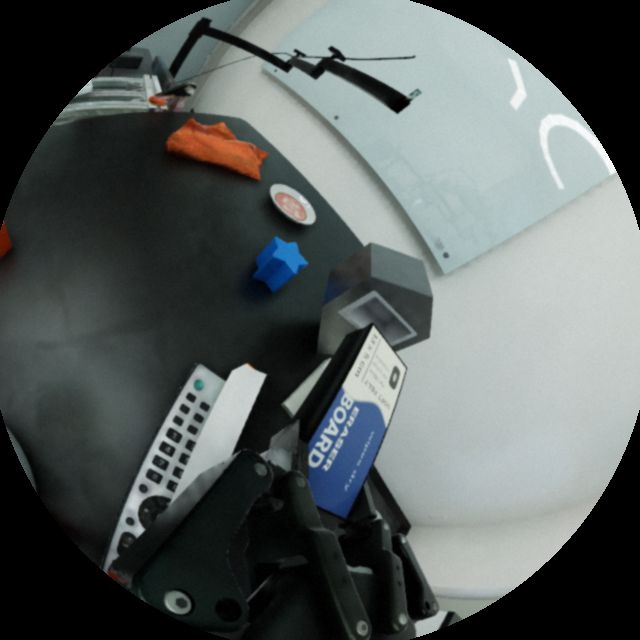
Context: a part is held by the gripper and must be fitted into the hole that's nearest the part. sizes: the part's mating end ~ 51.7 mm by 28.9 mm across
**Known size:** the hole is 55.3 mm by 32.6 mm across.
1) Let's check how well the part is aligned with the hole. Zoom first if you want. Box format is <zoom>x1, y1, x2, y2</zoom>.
<zoom>200, 240, 500, 540</zoom>
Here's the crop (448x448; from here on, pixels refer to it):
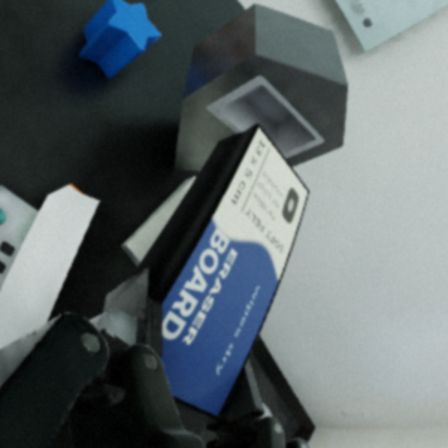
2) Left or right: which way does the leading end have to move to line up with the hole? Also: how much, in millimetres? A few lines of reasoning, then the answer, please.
Leading end at (265,165), hole at (268,125)
Gap along the axis ≈ 23.6 mm
Pushed straight in, it lands at (265,132)
Its miss has a component of 2.9 px left
Scale that way ≈ 1.71 px/mm
Offset = 2.9 / 1.71 = 1.7 mm
=> Right, 1.7 mm
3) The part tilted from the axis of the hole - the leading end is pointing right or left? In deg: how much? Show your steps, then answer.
Leading end at (265,165)
50 mm back along its center line: (232,238)
If it were straight, that would be at (261,253)
The difference has a component of 28.8 px left
At about 2.17 px/mm, that's 28.8 / 2.17 = 13.3 mm
Its back end leans asin(13.3 / 50) = 15° that way, so its leading end points right
=> Right, 15 deg
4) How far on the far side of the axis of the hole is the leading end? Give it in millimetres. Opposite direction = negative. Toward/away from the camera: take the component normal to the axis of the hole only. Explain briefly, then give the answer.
Leading end at (265,165), hole at (268,125)
Gap along the axis ≈ 23.6 mm
Pushed straight in, it lands at (265,132)
Its miss has a component of 7.0 px away from the camera
Scale that way ≈ 1.12 px/mm
Offset = 7.0 / 1.12 = 6.2 mm
=> 6.2
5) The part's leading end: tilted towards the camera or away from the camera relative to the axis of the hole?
Away
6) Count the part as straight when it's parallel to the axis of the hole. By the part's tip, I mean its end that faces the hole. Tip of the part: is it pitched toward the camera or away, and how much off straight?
Away, 12°
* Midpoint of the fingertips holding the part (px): (179,321)
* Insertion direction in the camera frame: [0.17, -0.75, 0.64]
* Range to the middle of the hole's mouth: 19.7 cm
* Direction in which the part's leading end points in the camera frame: [0.45, -0.57, 0.69]
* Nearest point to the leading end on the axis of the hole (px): (268,159)
